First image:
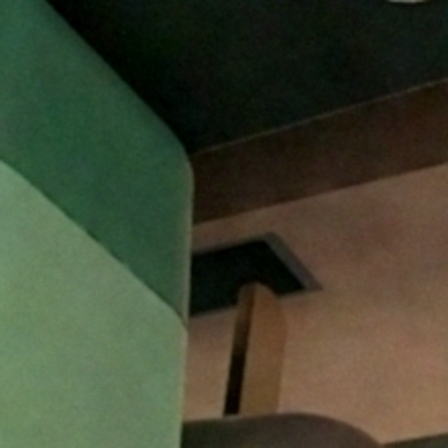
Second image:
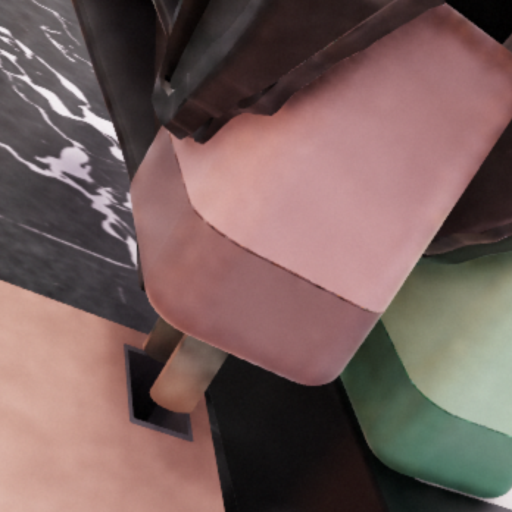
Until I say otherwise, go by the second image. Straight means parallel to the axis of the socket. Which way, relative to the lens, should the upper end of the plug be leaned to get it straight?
Toward the lens
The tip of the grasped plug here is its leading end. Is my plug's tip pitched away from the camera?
No.
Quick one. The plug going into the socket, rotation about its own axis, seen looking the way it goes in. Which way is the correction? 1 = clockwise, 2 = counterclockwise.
2
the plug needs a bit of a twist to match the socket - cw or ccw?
ccw
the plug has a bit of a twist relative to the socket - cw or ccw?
cw
